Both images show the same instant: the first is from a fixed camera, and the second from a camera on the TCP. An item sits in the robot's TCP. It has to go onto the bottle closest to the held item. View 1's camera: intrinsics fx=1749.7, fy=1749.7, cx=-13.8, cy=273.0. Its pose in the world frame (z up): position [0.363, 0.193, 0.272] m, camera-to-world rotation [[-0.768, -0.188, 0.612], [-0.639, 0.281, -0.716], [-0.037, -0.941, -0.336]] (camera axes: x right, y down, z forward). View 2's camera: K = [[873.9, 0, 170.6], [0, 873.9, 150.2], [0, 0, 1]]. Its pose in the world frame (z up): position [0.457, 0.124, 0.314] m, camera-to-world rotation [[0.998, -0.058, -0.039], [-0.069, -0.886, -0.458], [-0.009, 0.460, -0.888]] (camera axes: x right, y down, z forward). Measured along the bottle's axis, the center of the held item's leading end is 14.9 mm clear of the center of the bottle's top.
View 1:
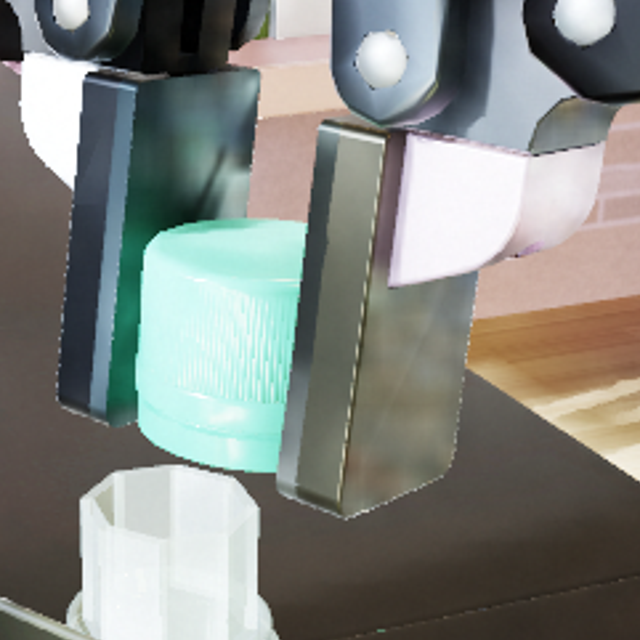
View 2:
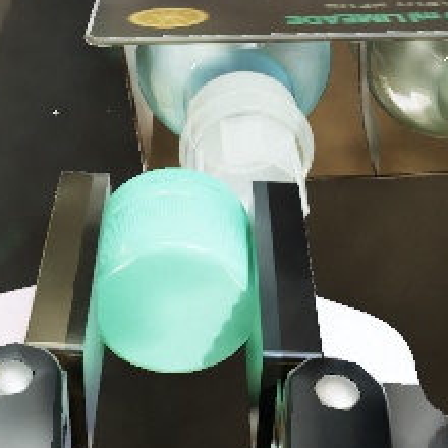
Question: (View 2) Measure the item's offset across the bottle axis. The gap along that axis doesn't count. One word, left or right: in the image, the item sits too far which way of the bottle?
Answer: left
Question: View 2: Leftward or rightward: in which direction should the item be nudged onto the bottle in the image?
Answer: Rightward
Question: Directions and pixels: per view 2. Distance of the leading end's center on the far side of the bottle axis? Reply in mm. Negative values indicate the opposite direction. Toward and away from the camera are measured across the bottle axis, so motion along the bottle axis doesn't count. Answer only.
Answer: -4.4
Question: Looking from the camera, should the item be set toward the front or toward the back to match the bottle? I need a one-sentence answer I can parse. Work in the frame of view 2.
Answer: It should be set toward the back.
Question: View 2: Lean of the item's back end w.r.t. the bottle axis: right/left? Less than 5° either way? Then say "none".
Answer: none
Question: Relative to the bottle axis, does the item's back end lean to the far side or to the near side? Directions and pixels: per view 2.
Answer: far side
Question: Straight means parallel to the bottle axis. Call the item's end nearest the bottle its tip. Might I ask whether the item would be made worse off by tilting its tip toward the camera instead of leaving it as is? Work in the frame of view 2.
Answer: Yes
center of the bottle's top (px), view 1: (168, 502)
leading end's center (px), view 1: (254, 426)
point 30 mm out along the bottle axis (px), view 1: (168, 256)
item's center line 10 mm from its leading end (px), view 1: (259, 336)
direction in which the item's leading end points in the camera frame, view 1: [-0.01, 0.96, 0.29]
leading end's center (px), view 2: (174, 231)
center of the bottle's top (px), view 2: (253, 201)
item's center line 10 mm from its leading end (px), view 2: (174, 270)
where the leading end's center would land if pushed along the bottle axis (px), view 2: (175, 186)
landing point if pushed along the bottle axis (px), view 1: (252, 551)
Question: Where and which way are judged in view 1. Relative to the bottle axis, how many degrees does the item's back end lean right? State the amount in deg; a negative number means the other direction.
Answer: 2
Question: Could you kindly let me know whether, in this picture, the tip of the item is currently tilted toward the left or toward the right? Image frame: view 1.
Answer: The tip is tilted toward the left.
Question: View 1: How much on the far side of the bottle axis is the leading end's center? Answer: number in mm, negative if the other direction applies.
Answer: -11.0
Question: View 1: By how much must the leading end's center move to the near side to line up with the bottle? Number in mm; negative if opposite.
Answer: -11.0
